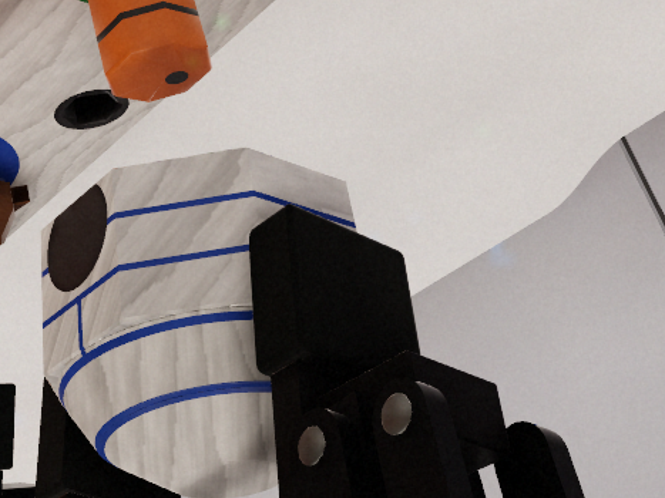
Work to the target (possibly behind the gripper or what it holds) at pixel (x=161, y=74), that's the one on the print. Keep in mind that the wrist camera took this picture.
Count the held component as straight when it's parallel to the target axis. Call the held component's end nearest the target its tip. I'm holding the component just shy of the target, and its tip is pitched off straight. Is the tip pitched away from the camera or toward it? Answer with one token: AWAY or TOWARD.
AWAY
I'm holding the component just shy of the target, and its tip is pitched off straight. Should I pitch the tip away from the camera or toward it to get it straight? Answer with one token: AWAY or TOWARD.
TOWARD
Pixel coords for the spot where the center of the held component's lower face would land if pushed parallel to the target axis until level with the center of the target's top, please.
(157, 66)
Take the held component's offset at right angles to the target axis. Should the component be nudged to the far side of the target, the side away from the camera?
Yes
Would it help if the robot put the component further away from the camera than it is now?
Yes
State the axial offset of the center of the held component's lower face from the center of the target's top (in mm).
25.9
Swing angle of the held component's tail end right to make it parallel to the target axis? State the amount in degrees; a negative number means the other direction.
+6.6
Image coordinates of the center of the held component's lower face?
(200, 234)
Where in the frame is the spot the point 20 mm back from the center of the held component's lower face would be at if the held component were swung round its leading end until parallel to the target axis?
(239, 388)
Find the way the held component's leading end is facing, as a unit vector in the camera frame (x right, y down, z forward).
[-0.10, -0.77, 0.63]
